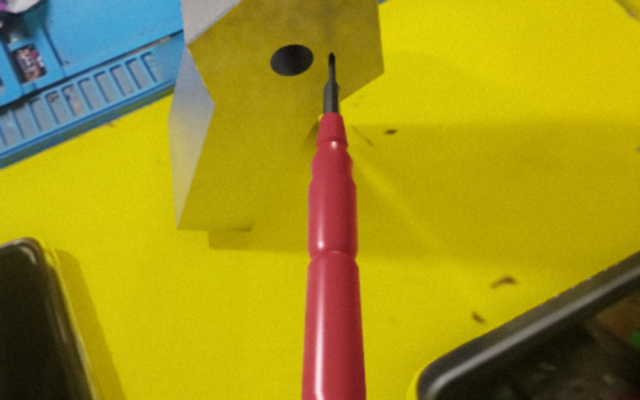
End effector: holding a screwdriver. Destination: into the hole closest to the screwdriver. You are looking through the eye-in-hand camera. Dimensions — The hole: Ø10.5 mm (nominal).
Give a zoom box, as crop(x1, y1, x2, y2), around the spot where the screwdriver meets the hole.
crop(250, 0, 460, 210)
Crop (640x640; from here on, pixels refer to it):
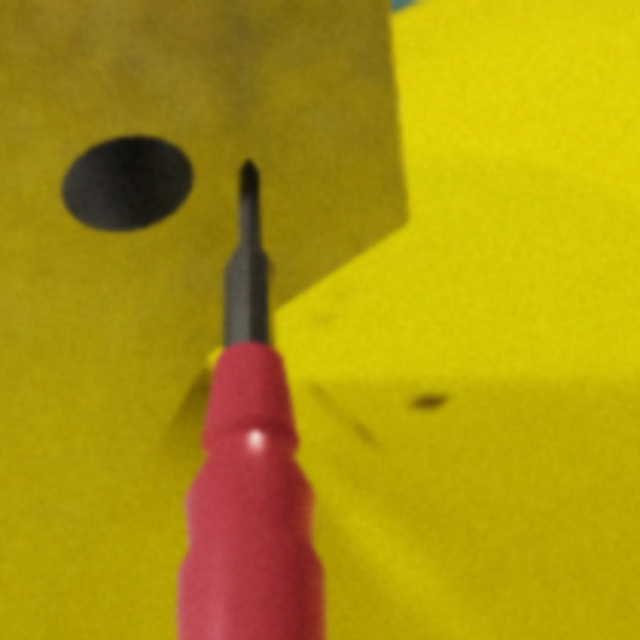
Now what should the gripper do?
Tilt the screwdriver's tail end 11° to the right, pivoting on its leading end. Move the screwdriver 9.6 mm to the left and 1.8 mm further from the camera. Then slide it straight in.
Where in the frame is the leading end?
[248, 157]
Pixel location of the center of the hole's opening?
[127, 185]
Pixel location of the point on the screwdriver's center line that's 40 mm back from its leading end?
[251, 603]
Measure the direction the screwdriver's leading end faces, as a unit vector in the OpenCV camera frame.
[0.00, -0.86, 0.51]
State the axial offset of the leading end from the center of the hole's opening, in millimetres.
2.0 mm
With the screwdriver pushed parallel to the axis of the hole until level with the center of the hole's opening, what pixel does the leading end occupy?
[243, 139]
